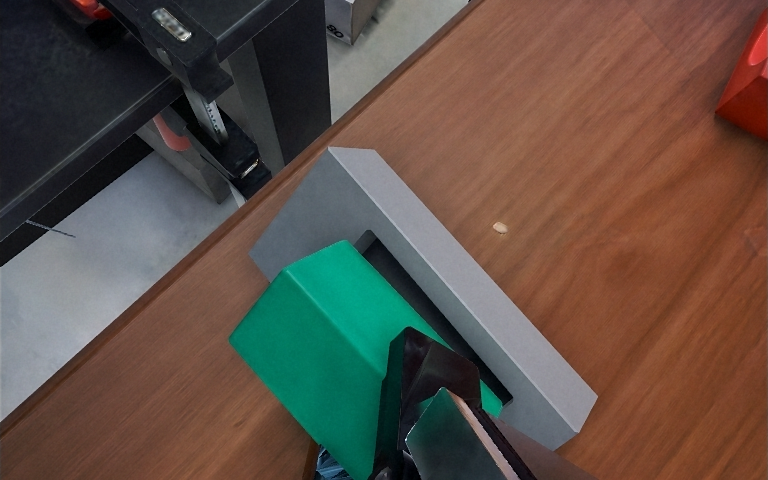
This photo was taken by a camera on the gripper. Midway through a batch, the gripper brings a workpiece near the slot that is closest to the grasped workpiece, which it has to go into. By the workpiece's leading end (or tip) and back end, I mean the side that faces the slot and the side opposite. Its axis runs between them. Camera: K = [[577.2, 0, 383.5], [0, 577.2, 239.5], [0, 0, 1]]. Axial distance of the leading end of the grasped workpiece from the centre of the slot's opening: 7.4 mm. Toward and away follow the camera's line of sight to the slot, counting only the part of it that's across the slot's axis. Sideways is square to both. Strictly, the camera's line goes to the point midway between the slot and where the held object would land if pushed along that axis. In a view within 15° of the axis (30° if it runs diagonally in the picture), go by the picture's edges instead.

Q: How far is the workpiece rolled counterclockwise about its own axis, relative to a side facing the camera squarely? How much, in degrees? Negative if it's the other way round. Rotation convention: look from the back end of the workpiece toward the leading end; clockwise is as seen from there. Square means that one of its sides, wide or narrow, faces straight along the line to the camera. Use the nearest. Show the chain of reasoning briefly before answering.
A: Across its leading end, its midline runs from (317, 270) to (470, 433)
Square to the camera, that would run from (318, 269) to (468, 434)
So it's rolled about 1° counterclockwise
Answer: 1
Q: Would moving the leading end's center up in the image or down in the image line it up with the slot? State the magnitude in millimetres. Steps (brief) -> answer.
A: Leading end at (391, 349), slot at (404, 341)
Gap along the axis ≈ 7.4 mm
Pushed straight in, it lands at (404, 342)
Its miss has a component of 0.5 px down in the image
Scale that way ≈ 3.62 px/mm
Offset = 0.5 / 3.62 = 0.1 mm
Answer: up, 0.1 mm
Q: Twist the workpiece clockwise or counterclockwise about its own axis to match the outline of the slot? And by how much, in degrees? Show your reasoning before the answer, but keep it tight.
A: Across its leading end, its midline runs from (317, 270) to (470, 433)
Matched to the slot, that would run from (317, 270) to (470, 433)
So it's rolled about 0°
Answer: 0°
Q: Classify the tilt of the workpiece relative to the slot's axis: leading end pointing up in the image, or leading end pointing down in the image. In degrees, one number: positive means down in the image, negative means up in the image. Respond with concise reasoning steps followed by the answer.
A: Leading end at (391, 349)
20 mm back along its center line: (356, 382)
If it were straight, that would be at (350, 371)
The difference has a component of 12.2 px down in the image
At about 4.26 px/mm, that's 12.2 / 4.26 = 2.9 mm
Its back end leans asin(2.9 / 20) = 8° that way, so its leading end points up in the image
Answer: -8
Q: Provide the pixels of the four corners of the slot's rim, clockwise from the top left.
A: (368, 227), (516, 399), (441, 459), (311, 293)
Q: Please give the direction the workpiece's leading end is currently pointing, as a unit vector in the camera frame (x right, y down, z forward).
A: [0.43, -0.22, 0.88]
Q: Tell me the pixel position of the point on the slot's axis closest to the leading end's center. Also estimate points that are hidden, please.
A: (391, 348)
